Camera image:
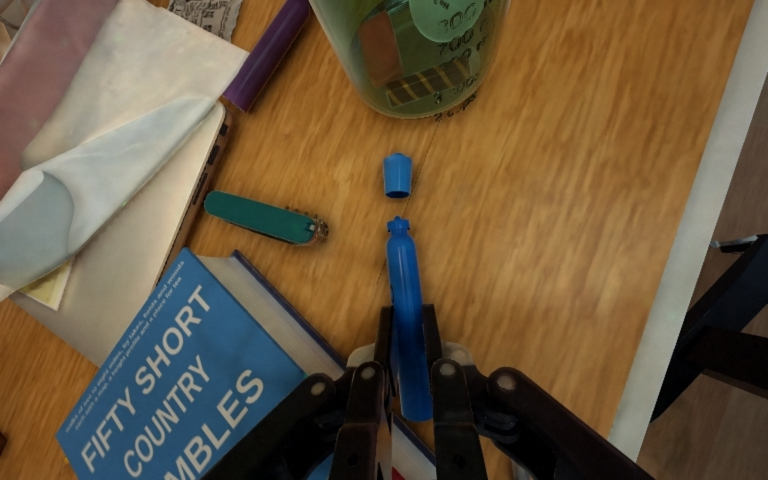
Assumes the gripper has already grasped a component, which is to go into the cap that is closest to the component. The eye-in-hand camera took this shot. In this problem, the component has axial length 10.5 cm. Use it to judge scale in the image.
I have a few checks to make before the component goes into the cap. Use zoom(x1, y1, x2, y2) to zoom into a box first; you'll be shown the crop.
zoom(330, 160, 470, 300)
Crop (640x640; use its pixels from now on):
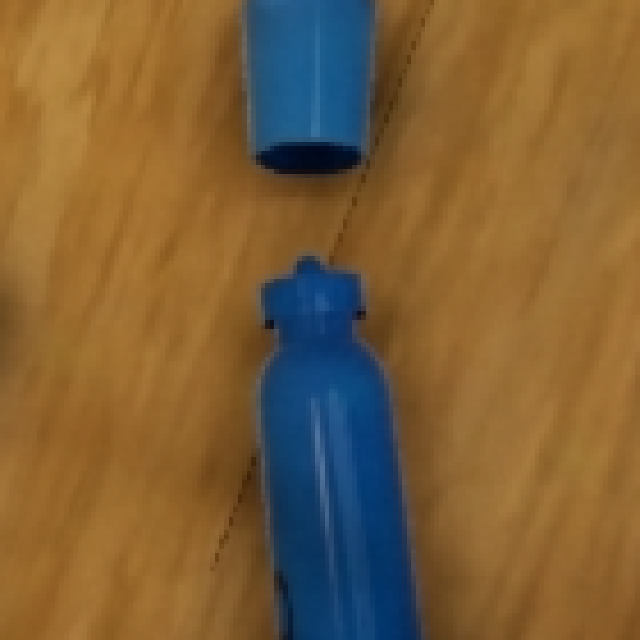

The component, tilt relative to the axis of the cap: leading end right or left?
left

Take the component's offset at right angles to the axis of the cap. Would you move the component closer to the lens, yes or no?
No

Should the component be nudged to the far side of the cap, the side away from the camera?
Yes
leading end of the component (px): [307, 255]
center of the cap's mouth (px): [308, 159]
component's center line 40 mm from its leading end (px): [343, 578]
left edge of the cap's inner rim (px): [255, 159]
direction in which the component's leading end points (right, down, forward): [-0.11, -0.99, 0.11]
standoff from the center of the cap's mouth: 14.8 mm
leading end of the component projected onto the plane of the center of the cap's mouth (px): [307, 140]
